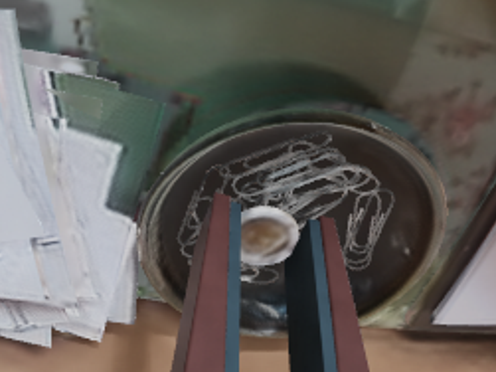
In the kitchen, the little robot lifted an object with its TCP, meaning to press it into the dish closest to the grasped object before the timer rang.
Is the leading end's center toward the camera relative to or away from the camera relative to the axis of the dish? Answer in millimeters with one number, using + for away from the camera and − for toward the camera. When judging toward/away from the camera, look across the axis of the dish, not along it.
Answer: -10.0
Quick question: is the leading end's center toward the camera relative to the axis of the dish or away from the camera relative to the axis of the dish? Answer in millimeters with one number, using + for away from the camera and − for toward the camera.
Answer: -10.0
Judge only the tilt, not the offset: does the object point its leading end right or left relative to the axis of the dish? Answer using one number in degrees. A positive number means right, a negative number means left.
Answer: 0
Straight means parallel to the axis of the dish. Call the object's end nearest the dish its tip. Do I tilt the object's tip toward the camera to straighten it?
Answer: Yes.
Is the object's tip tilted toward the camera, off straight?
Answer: No.
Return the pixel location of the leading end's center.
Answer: (262, 234)
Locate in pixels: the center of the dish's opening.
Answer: (296, 248)
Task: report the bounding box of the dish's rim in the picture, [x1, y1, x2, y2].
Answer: [146, 124, 439, 334]
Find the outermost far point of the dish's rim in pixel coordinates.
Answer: (303, 333)
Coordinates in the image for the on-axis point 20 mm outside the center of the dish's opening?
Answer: (304, 302)
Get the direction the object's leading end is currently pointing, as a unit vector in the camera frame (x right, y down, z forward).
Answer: [0.01, -0.45, 0.89]
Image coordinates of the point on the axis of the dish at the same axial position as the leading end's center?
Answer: (297, 255)
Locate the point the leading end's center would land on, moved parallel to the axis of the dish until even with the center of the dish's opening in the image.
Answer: (261, 228)
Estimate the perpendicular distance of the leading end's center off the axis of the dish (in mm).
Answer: 13.5 mm
